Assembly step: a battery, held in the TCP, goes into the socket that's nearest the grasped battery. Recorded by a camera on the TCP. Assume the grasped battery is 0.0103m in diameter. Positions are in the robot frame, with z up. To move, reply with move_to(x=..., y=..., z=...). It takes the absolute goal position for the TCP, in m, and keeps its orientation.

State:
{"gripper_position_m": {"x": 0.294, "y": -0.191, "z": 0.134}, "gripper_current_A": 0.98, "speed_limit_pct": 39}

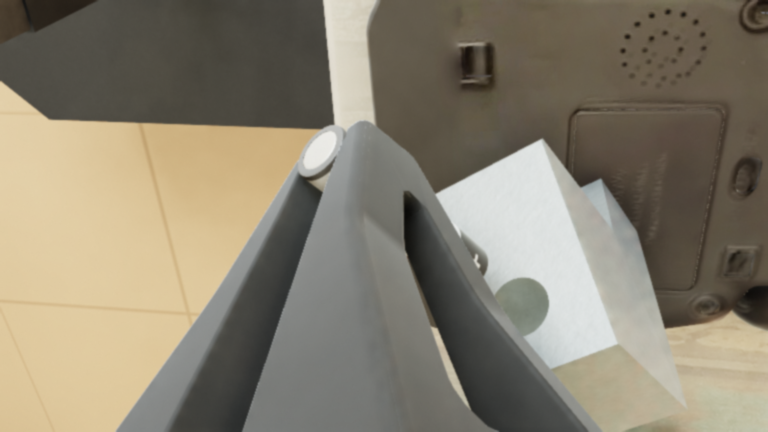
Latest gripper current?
0.98 A
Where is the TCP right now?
{"x": 0.294, "y": -0.191, "z": 0.134}
